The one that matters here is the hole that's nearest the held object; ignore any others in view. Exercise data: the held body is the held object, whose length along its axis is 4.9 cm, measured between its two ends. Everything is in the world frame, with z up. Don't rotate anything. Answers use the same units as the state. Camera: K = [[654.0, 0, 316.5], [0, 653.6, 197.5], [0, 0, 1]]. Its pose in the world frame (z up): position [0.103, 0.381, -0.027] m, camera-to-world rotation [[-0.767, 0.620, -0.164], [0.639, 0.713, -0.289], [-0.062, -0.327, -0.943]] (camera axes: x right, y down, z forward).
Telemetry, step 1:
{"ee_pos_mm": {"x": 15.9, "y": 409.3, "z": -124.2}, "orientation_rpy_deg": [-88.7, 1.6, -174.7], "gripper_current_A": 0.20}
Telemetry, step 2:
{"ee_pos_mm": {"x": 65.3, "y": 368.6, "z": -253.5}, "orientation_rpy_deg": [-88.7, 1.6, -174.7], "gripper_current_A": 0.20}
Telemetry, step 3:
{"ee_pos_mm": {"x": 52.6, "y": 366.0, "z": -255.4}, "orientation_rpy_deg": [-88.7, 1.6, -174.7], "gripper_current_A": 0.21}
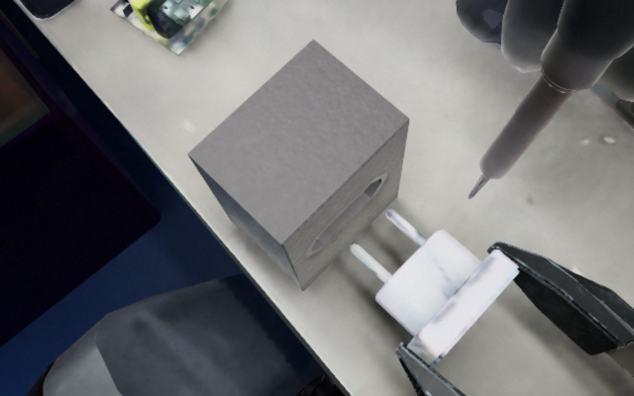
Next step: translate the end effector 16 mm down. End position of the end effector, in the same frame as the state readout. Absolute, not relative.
{"x": 52.6, "y": 366.0, "z": -271.4}
